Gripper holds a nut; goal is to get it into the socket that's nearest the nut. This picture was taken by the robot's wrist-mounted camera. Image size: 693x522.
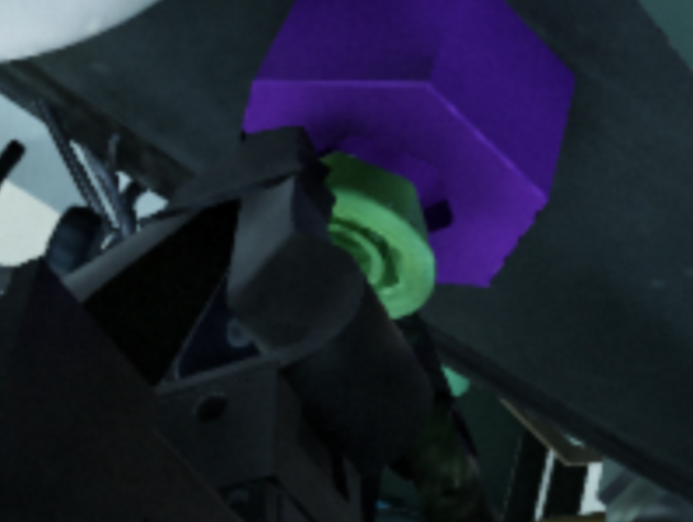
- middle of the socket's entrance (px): [377, 192]
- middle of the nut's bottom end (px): [358, 206]
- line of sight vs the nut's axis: 49.4 degrees
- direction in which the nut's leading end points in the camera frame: [0.30, -0.63, 0.71]
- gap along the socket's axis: 0.64 cm
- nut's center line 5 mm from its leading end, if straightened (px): [349, 227]
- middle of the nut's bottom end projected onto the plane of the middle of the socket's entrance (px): [368, 179]

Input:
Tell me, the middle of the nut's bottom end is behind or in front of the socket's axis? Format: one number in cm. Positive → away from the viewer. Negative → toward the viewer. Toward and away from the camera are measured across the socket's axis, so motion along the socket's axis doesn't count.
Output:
-0.27

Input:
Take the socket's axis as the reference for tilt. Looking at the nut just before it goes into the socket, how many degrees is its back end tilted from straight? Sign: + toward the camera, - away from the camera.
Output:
+5.3°

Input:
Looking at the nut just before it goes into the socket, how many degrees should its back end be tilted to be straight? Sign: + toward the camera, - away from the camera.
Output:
-5.3°
